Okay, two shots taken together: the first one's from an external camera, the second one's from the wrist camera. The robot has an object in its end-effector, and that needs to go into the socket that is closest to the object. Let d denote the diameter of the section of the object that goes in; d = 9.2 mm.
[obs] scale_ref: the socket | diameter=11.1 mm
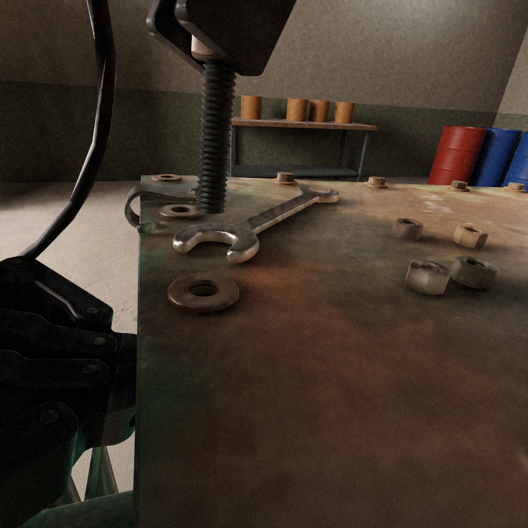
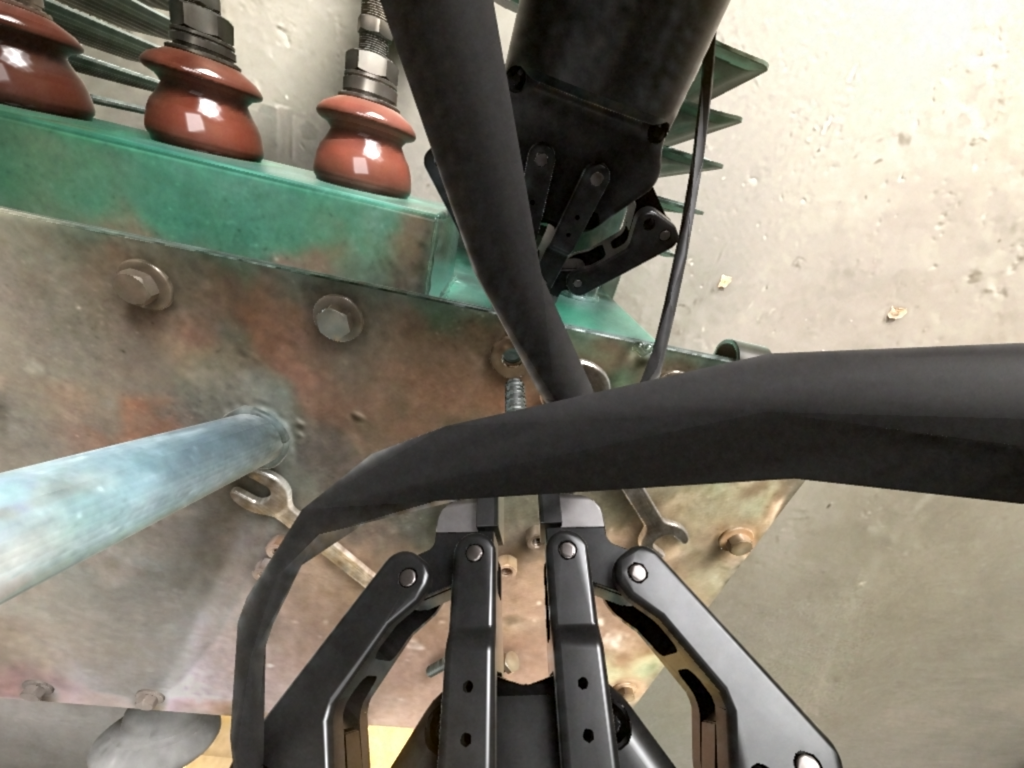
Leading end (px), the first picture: [210, 211]
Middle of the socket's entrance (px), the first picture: [204, 288]
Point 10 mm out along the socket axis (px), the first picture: [204, 261]
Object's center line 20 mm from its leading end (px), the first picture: [215, 143]
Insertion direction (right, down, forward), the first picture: [-0.10, 0.90, 0.43]
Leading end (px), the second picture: [514, 385]
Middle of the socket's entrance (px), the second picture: [512, 358]
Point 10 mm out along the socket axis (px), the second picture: [512, 366]
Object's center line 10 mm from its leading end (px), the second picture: [515, 397]
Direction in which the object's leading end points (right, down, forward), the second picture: [-0.02, -0.52, 0.86]
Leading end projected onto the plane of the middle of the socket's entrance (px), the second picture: [513, 361]
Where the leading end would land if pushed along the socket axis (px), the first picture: [208, 286]
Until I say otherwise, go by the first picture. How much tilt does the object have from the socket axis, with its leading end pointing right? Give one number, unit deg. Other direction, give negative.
-2.5
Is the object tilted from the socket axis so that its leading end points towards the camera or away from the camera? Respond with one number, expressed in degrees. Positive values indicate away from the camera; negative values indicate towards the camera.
-1.1
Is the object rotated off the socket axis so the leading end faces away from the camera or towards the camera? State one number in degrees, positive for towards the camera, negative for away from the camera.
+1.1
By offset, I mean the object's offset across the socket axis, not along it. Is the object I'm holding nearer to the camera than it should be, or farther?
It's farther than it should be.
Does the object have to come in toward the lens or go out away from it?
in
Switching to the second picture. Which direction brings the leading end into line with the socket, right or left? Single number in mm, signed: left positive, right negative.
+0.3
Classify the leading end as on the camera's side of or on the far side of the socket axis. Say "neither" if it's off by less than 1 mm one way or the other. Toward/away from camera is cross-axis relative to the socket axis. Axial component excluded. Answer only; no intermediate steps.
Far side
